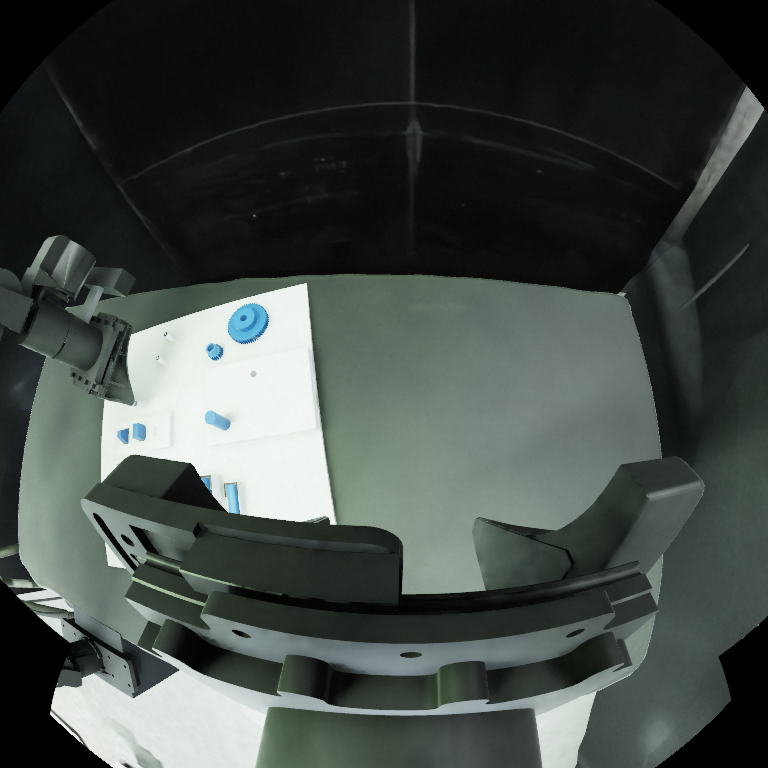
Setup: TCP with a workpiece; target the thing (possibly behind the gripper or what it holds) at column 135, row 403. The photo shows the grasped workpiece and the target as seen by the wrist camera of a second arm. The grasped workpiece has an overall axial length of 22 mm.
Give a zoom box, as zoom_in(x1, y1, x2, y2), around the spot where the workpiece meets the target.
zoom_in(90, 360, 190, 460)
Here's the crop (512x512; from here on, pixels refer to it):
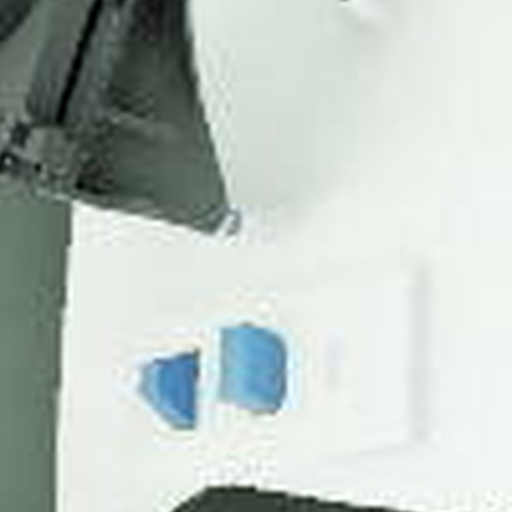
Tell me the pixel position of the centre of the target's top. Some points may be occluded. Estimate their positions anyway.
(231, 222)
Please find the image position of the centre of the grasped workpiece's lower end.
(212, 214)
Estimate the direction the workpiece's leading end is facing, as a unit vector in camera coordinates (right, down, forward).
[-0.01, 0.50, 0.87]
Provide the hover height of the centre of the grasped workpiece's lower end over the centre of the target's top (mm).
6.4
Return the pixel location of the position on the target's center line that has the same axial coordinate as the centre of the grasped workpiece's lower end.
(217, 216)
